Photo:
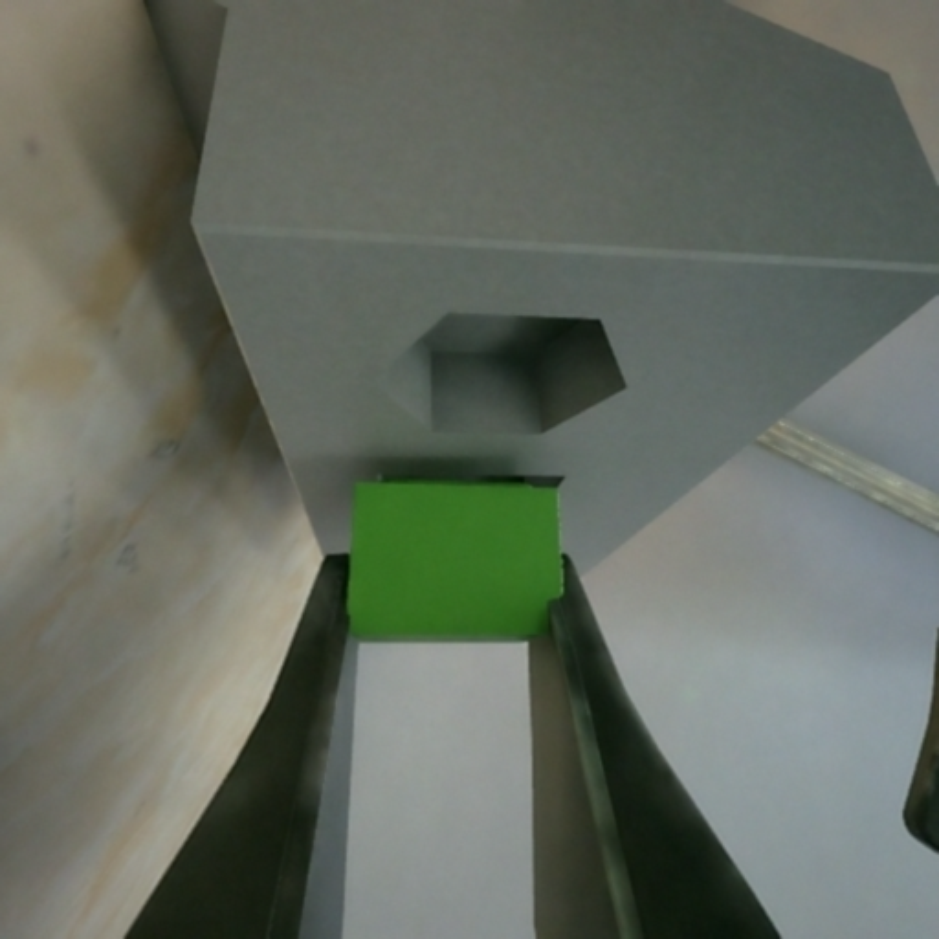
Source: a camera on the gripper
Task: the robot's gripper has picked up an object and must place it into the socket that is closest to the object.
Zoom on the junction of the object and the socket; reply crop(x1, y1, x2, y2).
crop(170, 350, 650, 830)
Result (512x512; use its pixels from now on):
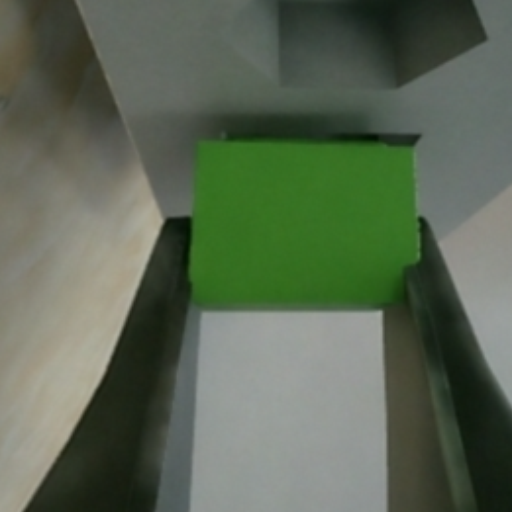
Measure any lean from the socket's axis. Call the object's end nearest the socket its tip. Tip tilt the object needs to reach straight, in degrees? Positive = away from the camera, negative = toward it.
+5°
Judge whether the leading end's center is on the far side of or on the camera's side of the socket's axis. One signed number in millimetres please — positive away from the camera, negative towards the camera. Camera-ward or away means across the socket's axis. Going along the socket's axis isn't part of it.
-12.9
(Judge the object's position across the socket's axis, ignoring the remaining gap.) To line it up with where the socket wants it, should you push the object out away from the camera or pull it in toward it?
Push out
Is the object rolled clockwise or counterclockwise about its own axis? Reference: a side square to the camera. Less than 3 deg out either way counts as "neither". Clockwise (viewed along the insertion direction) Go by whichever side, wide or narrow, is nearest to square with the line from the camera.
Clockwise
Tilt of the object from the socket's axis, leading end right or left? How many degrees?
Right, 2 deg
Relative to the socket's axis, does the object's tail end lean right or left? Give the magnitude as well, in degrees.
Left, 2 deg
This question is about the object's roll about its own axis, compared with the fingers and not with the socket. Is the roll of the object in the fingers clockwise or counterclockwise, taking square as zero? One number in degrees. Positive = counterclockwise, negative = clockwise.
-1
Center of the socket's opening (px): (312, 166)
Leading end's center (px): (298, 161)
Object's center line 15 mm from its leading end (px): (297, 251)
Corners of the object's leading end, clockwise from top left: (216, 135), (392, 141), (361, 180), (220, 177)
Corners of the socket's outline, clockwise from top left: (220, 131), (423, 133), (382, 192), (223, 192)
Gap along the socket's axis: 3.4 mm
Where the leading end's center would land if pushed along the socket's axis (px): (297, 141)
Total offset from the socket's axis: 13.2 mm
